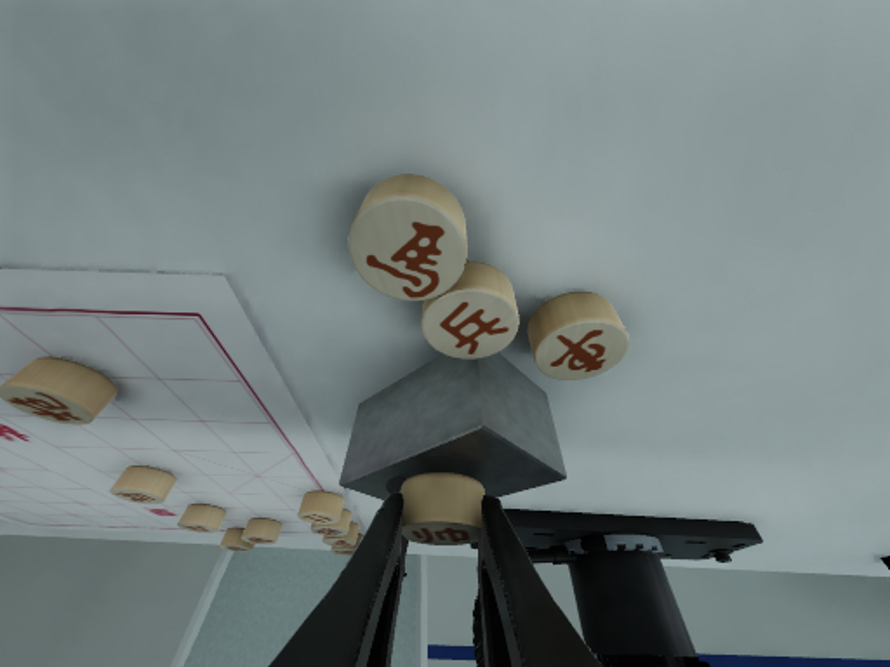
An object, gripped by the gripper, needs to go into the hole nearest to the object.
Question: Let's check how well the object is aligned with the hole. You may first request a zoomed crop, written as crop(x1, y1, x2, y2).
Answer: crop(330, 370, 540, 580)
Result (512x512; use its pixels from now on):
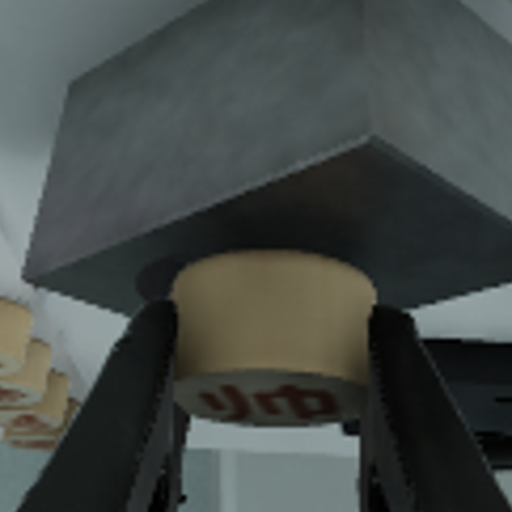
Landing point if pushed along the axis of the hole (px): (274, 252)
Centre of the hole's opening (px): (239, 290)
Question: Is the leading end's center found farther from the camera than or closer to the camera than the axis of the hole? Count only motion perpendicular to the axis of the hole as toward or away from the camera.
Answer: Closer
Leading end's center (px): (273, 285)
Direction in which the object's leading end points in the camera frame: [0.02, -0.71, 0.71]
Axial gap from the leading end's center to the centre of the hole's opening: 4.0 mm
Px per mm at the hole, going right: 7.2
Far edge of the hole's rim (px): (239, 324)
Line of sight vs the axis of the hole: 71.0 degrees
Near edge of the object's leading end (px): (277, 245)
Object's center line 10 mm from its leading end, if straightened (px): (271, 377)
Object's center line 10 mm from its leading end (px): (271, 377)
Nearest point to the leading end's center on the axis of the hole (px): (237, 321)
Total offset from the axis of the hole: 14.4 mm
